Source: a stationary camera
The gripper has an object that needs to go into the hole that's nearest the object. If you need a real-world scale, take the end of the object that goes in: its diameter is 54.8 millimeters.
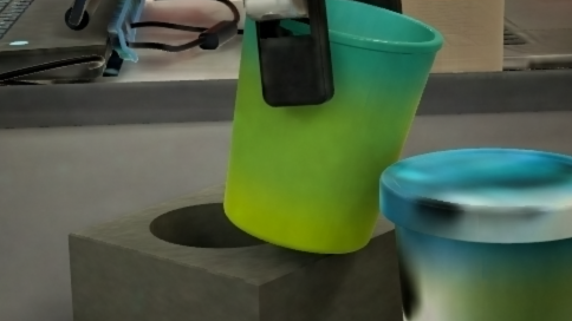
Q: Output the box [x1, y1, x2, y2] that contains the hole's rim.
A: [149, 202, 302, 248]
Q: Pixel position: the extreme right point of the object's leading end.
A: (368, 240)
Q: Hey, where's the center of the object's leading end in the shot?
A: (295, 226)
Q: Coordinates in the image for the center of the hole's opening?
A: (225, 224)
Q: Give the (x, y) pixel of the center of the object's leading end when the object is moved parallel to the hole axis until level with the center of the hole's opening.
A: (296, 246)
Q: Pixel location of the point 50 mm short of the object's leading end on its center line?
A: (327, 87)
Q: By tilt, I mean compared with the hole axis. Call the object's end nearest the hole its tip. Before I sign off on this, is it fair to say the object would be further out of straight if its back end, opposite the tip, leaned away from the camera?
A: No
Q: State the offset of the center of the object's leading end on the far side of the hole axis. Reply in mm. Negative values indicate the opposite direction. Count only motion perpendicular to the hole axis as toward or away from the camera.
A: -27.5
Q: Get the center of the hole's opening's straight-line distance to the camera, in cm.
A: 52.5 cm
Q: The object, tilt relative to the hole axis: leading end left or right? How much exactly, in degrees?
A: Left, 13.2°
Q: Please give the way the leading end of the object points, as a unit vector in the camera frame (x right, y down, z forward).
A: [-0.20, 0.93, 0.30]
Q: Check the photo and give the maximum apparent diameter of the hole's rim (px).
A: 153 px
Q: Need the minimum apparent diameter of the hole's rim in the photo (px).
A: 46 px
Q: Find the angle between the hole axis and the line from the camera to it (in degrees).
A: 72.6°
